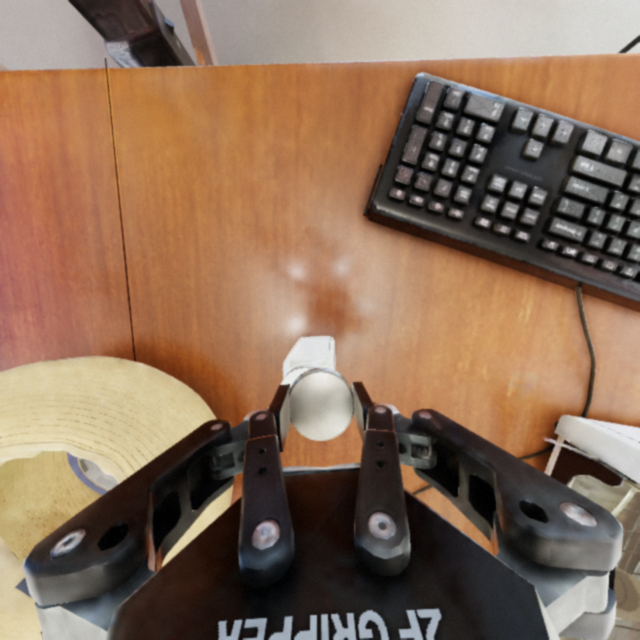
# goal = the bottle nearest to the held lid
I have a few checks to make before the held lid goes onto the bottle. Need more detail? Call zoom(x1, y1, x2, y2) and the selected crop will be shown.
zoom(250, 340, 400, 490)
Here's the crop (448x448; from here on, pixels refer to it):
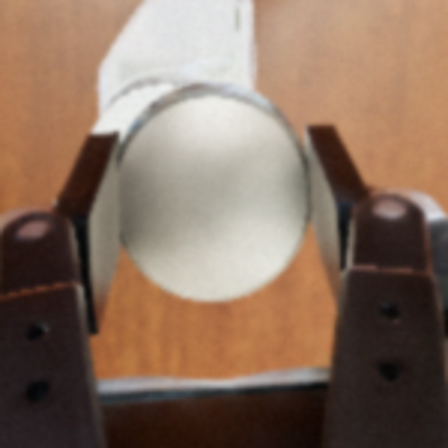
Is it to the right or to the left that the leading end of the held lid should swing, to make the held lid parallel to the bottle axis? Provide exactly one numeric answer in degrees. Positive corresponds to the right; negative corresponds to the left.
0
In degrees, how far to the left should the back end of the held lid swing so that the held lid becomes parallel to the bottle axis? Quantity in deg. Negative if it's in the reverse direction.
0
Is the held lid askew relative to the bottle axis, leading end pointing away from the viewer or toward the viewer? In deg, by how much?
17° away
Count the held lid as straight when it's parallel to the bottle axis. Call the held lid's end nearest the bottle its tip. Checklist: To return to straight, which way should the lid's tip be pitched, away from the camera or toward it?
The tip should be pitched 17° toward the camera.
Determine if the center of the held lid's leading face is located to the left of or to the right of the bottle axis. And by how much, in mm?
10.9 mm right
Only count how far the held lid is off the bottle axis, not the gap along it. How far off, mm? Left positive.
-10.9 mm
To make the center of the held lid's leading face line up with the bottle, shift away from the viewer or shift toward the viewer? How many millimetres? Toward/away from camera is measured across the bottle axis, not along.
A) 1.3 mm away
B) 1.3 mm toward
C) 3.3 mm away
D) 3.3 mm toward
C
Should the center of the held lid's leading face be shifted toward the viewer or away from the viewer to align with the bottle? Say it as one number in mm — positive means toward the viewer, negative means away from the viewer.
-3.3
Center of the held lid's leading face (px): (211, 181)
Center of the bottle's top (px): (165, 170)
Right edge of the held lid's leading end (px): (308, 201)
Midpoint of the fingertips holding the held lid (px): (210, 168)
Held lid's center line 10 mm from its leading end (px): (211, 192)
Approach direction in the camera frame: [0.06, -0.15, 0.99]
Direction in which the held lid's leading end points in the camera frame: [0.00, 0.13, 0.99]
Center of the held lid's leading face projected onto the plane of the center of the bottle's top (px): (213, 167)
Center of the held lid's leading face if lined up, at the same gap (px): (162, 185)
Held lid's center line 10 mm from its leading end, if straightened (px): (208, 205)
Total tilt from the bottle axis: 17°
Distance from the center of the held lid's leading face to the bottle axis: 11.4 mm
